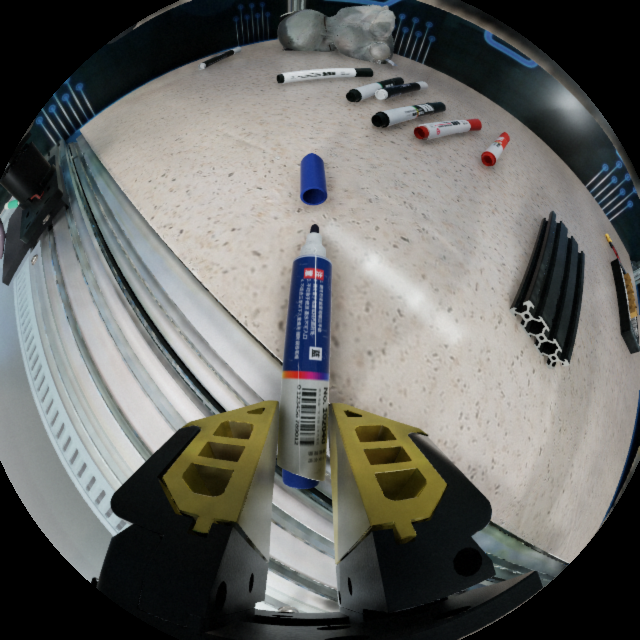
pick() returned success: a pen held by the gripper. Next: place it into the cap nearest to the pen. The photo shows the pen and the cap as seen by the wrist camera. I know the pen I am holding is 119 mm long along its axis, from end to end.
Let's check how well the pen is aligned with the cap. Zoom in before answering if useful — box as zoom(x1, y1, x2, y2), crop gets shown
zoom(220, 150, 340, 270)
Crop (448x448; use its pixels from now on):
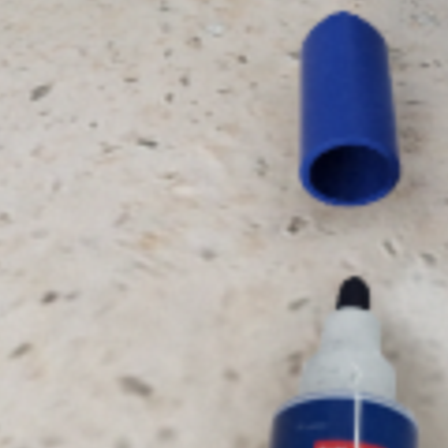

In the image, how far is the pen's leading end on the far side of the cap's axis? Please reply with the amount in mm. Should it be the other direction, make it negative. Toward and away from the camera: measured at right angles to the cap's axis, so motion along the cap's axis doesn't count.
-2.0

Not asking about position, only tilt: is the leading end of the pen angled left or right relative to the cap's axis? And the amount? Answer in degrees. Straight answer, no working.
Right, 6°

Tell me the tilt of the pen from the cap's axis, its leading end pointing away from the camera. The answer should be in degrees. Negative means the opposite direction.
0
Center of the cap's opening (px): [350, 174]
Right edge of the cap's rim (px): [391, 172]
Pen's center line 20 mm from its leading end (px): [346, 401]
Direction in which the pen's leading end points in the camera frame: [0.04, -0.96, 0.28]
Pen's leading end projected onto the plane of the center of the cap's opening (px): [349, 165]
